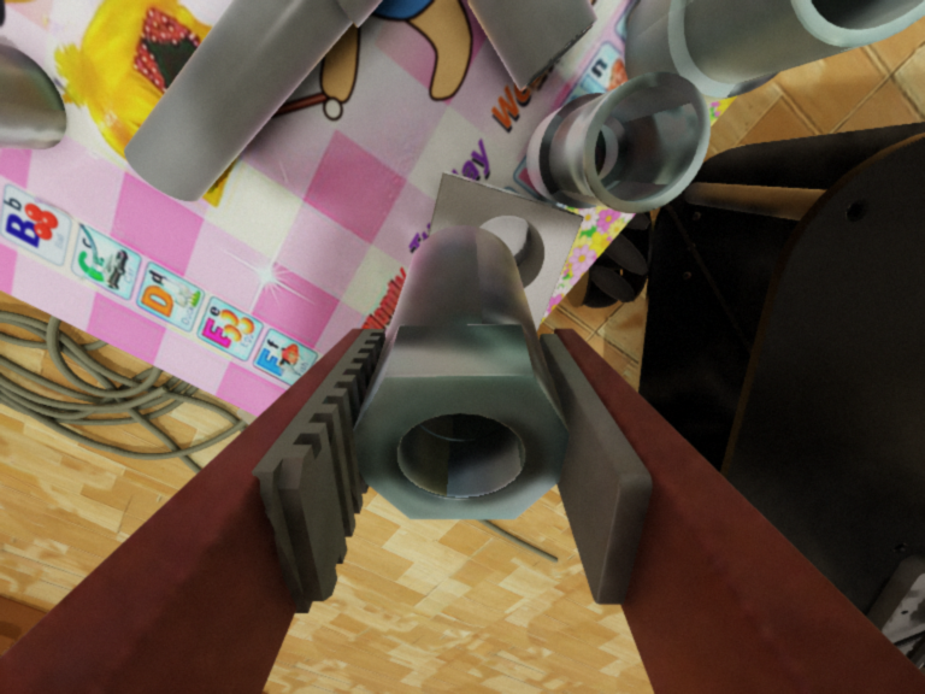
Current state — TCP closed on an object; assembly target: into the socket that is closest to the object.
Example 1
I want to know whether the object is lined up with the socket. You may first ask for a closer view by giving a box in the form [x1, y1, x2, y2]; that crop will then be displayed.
[280, 90, 750, 560]
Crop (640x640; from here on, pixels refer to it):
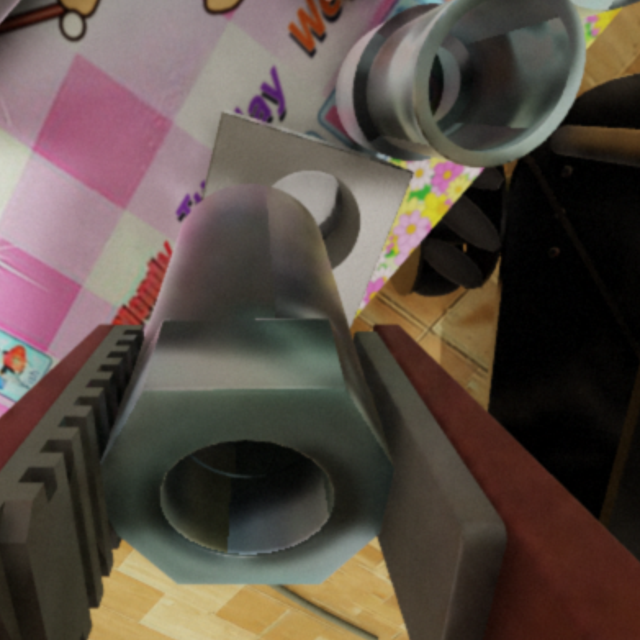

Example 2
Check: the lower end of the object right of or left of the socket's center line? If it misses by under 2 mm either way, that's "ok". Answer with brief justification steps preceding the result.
Leading end at (249,258), socket at (307,226)
Gap along the axis ≈ 59.3 mm
Pushed straight in, it lands at (251,208)
Its miss has a component of 56.3 px left
Scale that way ≈ 3.06 px/mm
Offset = 56.3 / 3.06 = 18.4 mm
=> Left

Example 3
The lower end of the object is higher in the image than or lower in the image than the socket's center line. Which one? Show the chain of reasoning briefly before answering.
Leading end at (249,258), socket at (307,226)
Gap along the axis ≈ 59.3 mm
Pushed straight in, it lands at (251,208)
Its miss has a component of 18.2 px up in the image
Scale that way ≈ 3.12 px/mm
Offset = 18.2 / 3.12 = 5.8 mm
=> Higher

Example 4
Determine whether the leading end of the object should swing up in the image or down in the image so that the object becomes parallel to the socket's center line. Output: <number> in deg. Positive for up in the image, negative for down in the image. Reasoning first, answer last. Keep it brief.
Leading end at (249,258)
50 mm back along its center line: (248,415)
If it were straight, that would be at (246,368)
The difference has a component of 49.0 px down in the image
At about 6.66 px/mm, that's 49.0 / 6.66 = 7.4 mm
Its back end leans asin(7.4 / 50) = 9° that way, so its leading end points up in the image
=> -9
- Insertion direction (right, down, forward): [0.01, -0.44, 0.90]
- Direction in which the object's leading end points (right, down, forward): [0.01, -0.57, 0.82]
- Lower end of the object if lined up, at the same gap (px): (333,284)
